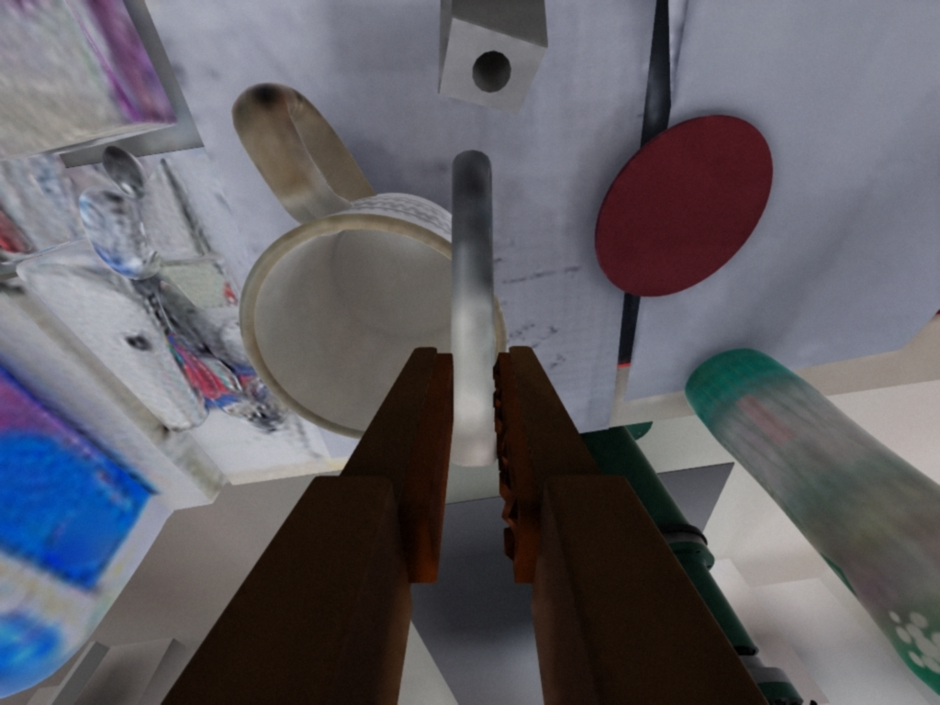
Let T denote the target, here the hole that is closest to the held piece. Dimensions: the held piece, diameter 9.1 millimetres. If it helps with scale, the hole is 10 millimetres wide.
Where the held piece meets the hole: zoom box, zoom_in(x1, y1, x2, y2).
zoom_in(320, 0, 730, 410)
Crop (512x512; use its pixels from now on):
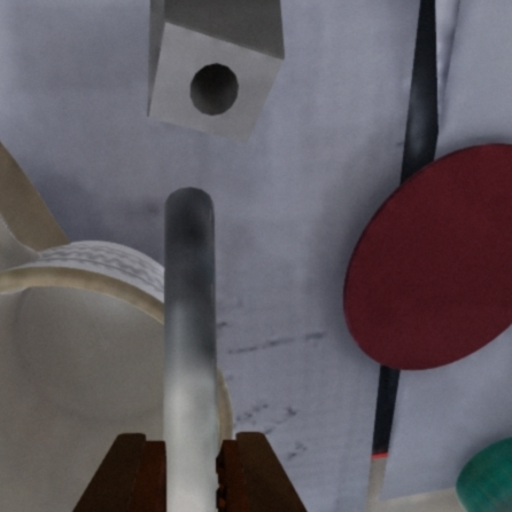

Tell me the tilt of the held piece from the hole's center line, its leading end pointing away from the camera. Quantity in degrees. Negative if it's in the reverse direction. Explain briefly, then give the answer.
Leading end at [189, 203]
50 mm back along its center line: [190, 480]
If it were straight, that would be at [191, 478]
The difference has a component of 3.5 px away from the camera
At about 0.92 px/mm, that's 3.5 / 0.92 = 3.8 mm
Its back end leans asin(3.8 / 50) = 4° that way, so its leading end points toward the camera
Answer: -4

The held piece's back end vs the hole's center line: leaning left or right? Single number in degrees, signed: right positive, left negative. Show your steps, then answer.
Leading end at [189, 203]
50 mm back along its center line: [190, 480]
If it were straight, that would be at [191, 478]
The difference has a component of 1.1 px left
At about 6.38 px/mm, that's 1.1 / 6.38 = 0.2 mm
Its back end leans asin(0.2 / 50) = 0° that way
Answer: 0

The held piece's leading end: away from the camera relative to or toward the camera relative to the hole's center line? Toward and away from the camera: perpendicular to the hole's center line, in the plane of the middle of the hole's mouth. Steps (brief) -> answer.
Leading end at [189, 203], hole at [214, 91]
Gap along the axis ≈ 30.0 mm
Pushed straight in, it lands at [188, 76]
Its miss has a component of 15.8 px toward the camera
Scale that way ≈ 5.38 px/mm
Offset = 15.8 / 5.38 = 2.9 mm
Answer: toward
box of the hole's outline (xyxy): [190, 63, 238, 115]
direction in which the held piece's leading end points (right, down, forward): [0.00, -0.99, 0.16]
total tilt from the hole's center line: 4 degrees
